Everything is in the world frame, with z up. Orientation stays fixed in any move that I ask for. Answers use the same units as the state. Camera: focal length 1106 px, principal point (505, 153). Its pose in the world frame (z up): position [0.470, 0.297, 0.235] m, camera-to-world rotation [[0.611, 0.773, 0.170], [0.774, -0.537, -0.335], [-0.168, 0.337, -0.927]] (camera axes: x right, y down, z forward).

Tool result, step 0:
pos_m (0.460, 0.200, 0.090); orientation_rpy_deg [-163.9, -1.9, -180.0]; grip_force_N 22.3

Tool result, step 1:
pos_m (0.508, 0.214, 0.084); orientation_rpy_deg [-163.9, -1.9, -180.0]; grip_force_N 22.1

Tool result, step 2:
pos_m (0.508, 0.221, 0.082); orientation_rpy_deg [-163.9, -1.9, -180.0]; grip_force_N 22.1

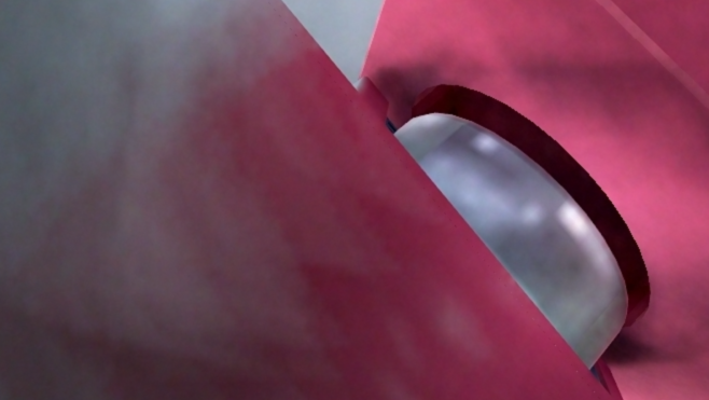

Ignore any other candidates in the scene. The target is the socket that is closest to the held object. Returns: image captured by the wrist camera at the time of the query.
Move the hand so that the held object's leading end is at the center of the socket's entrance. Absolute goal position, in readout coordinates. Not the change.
(0.507, 0.224, 0.083)
